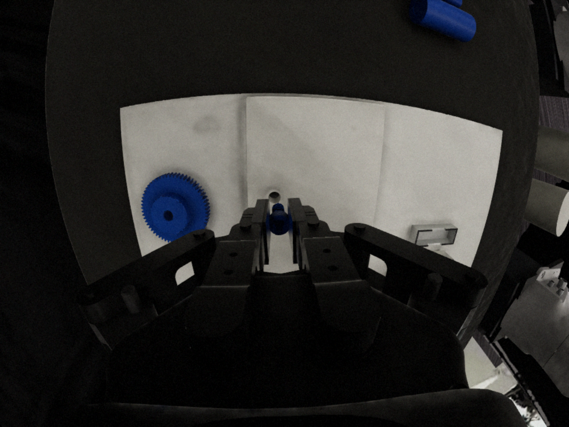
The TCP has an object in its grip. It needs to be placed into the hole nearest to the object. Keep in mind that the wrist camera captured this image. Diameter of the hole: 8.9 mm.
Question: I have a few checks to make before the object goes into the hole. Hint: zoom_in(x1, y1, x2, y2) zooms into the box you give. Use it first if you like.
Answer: zoom_in(220, 160, 320, 260)
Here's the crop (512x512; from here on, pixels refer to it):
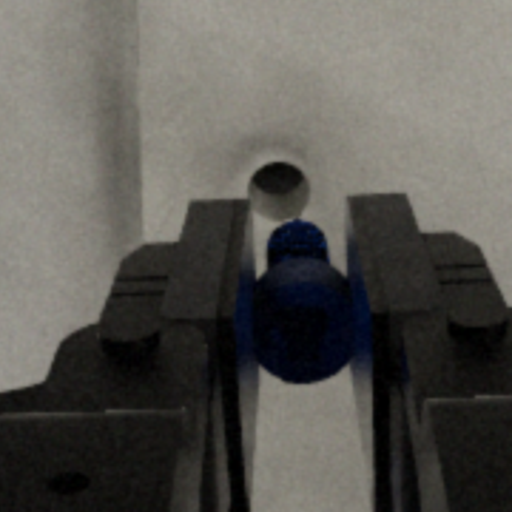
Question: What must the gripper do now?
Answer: Shift the object 1.9 mm left and 1.1 mm away from the camera. Then guide it straight in.
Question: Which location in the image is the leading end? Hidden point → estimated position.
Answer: (296, 248)
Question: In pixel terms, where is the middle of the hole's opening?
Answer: (278, 192)
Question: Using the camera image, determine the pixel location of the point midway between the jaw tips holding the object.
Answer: (303, 301)
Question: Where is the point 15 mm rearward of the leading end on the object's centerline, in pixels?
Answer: (300, 293)
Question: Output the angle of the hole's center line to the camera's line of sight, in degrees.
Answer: 17
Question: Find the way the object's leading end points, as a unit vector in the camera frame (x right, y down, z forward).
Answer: [-0.05, -0.37, 0.93]
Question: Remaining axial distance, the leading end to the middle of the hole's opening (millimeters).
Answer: 27.5 mm
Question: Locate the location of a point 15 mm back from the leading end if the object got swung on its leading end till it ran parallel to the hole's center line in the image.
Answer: (301, 292)
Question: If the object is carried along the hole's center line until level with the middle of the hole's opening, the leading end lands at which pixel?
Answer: (291, 184)
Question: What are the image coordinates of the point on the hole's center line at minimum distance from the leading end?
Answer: (282, 257)
